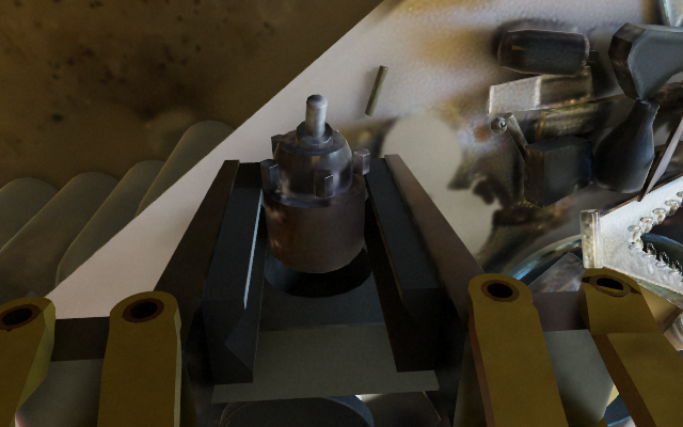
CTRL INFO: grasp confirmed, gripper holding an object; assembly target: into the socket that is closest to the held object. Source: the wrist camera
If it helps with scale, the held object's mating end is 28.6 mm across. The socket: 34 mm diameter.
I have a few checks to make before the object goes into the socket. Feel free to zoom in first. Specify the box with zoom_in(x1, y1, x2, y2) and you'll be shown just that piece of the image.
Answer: zoom_in(140, 50, 510, 420)
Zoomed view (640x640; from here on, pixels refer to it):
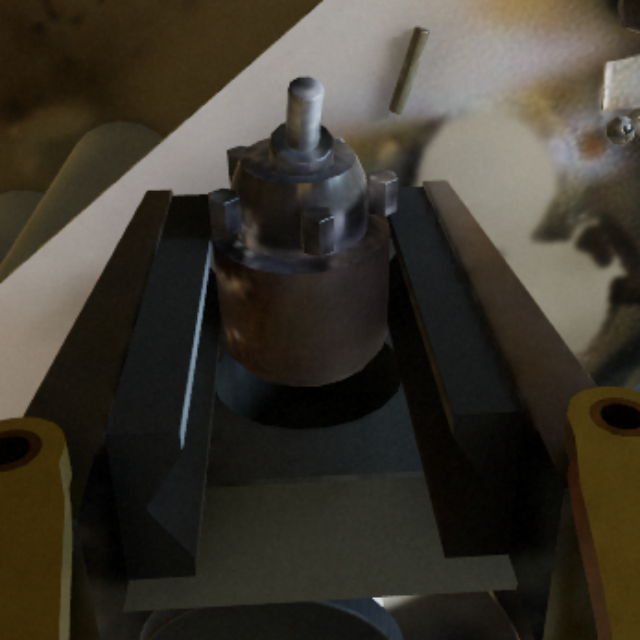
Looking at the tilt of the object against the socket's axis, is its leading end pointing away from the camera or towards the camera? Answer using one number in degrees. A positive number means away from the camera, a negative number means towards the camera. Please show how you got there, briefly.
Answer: If it were straight, the object would be seen about 59° from end-on
It's seen about 53° from end-on
Its tail end leans 59 - 53 = 6° towards the camera, so its leading end points away from the camera
Answer: 6
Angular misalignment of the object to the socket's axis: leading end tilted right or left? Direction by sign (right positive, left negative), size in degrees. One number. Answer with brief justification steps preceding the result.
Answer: Leading end at [305, 339]
30 mm back along its center line: [299, 187]
If it were straight, that would be at [297, 179]
The difference has a component of 1.1 px right
At about 6.27 px/mm, that's 1.1 / 6.27 = 0.2 mm
Its tail end leans asin(0.2 / 30) = 0° that way
Answer: 0
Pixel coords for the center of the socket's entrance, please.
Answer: [308, 371]
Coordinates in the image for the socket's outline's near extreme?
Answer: [311, 429]
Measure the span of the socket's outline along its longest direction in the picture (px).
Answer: 190 px
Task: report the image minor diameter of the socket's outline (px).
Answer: 105 px
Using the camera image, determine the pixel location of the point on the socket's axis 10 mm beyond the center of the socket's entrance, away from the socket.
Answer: [306, 323]
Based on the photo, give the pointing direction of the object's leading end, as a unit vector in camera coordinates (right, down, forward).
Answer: [0.01, 0.83, 0.55]
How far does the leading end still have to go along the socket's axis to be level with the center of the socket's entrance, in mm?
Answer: 6.8 mm
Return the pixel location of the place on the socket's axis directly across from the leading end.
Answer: [307, 339]
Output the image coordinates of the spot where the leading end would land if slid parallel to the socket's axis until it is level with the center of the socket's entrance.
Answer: [307, 371]
